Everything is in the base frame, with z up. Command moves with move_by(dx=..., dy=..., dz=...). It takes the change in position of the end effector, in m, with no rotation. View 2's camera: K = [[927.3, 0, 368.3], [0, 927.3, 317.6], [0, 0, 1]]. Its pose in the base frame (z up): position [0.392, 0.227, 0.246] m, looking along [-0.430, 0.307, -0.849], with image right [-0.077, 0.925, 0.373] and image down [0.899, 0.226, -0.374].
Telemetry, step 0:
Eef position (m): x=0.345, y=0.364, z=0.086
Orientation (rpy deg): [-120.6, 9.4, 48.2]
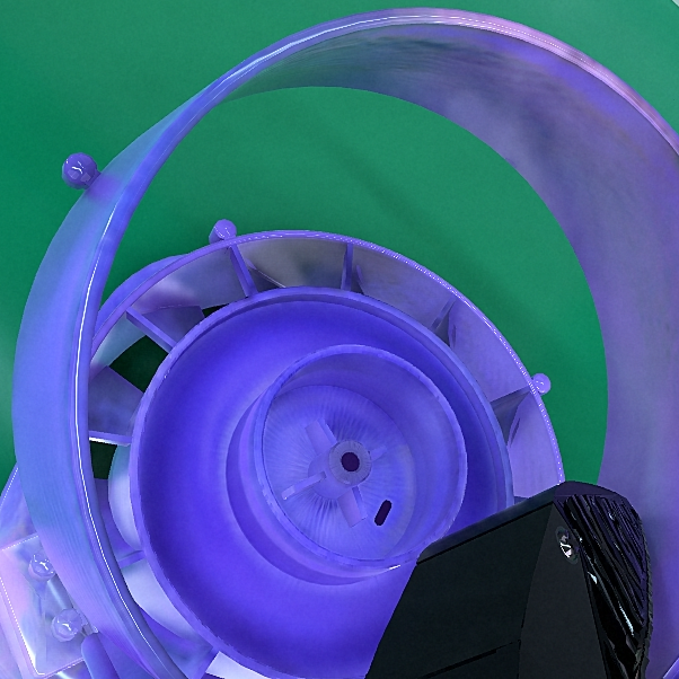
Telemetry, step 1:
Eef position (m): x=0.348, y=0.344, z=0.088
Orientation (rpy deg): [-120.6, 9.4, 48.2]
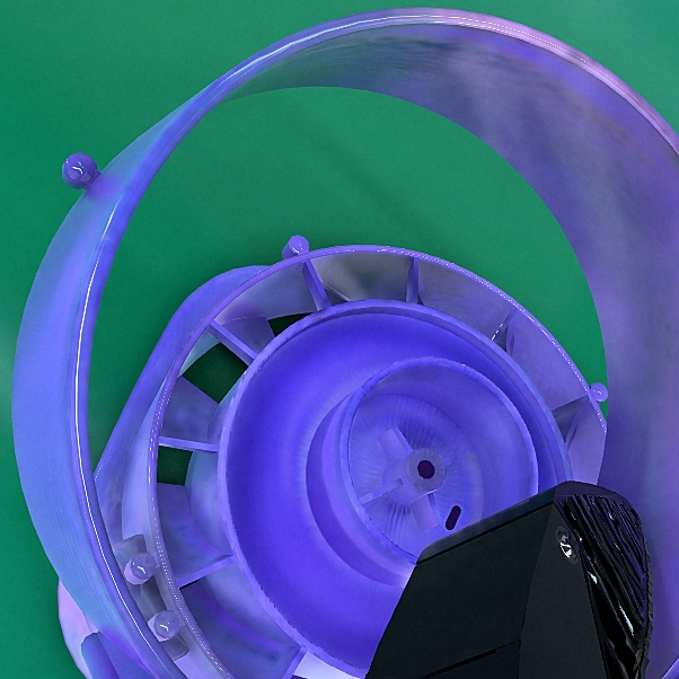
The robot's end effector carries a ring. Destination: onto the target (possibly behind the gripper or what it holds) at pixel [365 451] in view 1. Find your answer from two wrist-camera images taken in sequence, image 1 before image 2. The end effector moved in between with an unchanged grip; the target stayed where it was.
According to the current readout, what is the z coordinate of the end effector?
0.088
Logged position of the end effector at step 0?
x=0.345, y=0.364, z=0.086
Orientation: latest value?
[-120.6, 9.4, 48.2]
